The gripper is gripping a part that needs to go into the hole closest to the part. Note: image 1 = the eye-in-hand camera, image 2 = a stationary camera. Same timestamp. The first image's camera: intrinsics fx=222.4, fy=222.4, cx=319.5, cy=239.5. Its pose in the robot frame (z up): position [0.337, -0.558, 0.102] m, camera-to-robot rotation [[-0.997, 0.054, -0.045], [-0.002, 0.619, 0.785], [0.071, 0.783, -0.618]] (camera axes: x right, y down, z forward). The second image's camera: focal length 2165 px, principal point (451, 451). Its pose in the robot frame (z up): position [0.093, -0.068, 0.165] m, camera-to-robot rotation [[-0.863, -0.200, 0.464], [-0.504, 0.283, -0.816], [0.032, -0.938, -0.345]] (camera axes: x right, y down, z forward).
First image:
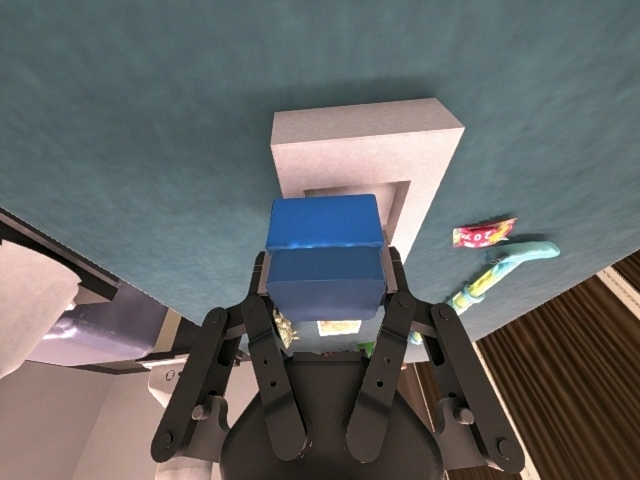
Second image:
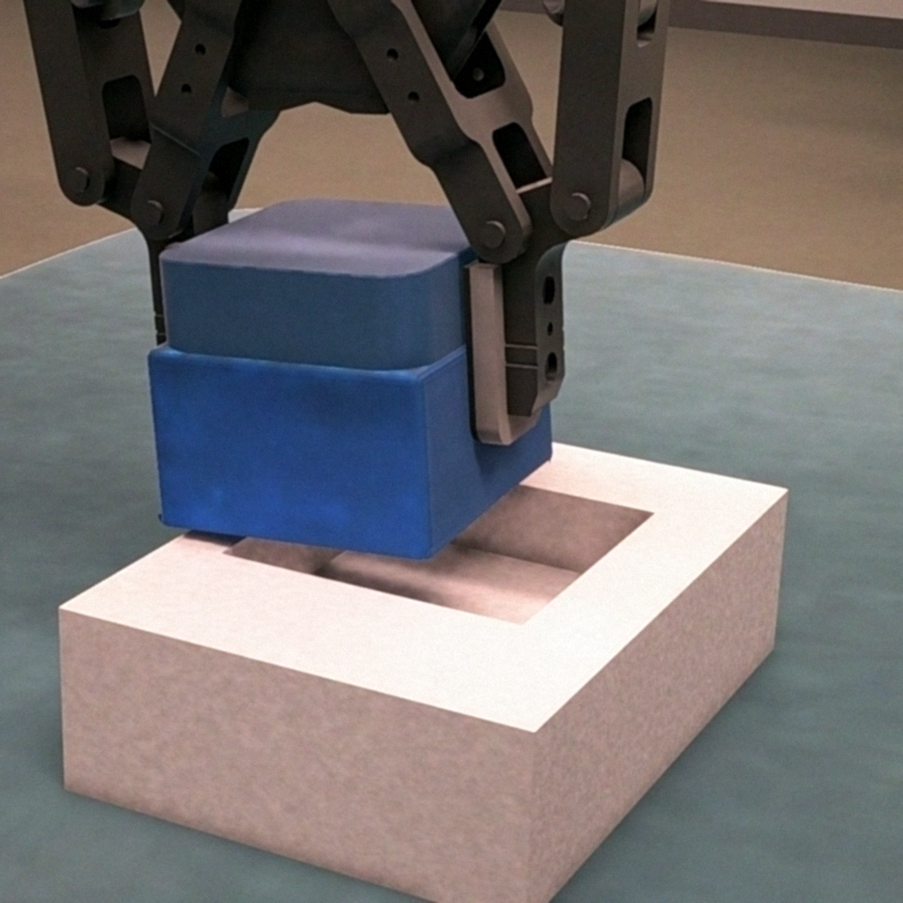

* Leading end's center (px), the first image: (326, 229)
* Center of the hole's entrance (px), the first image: (353, 222)
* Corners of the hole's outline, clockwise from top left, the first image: (302, 190), (411, 180), (390, 245), (311, 252)
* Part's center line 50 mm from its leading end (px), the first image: (327, 293)
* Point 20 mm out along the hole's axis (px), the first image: (358, 243)
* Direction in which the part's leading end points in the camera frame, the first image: [0.01, -0.80, 0.61]
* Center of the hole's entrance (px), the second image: (445, 532)
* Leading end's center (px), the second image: (361, 492)
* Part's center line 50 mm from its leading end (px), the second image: (347, 266)
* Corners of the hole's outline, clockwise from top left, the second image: (220, 553), (381, 455), (656, 512), (522, 626)
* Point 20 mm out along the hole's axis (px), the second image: (448, 443)
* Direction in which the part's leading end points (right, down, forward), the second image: [0.05, 0.95, 0.32]
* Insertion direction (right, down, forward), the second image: [-0.03, 0.94, 0.34]
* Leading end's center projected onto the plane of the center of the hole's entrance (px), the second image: (361, 512)
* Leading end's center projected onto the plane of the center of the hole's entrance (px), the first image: (325, 224)
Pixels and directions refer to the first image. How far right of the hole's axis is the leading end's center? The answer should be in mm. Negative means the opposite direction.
-20.4
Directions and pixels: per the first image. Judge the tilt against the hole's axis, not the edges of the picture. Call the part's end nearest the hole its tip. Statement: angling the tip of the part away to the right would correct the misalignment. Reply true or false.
false
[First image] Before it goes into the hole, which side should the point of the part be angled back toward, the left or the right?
It should be angled back toward the left.
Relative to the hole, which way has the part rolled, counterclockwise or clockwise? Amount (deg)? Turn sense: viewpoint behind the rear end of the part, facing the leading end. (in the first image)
Counterclockwise, 1 deg
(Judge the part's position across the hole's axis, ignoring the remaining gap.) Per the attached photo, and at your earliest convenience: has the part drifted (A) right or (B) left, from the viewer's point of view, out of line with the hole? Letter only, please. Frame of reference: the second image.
B
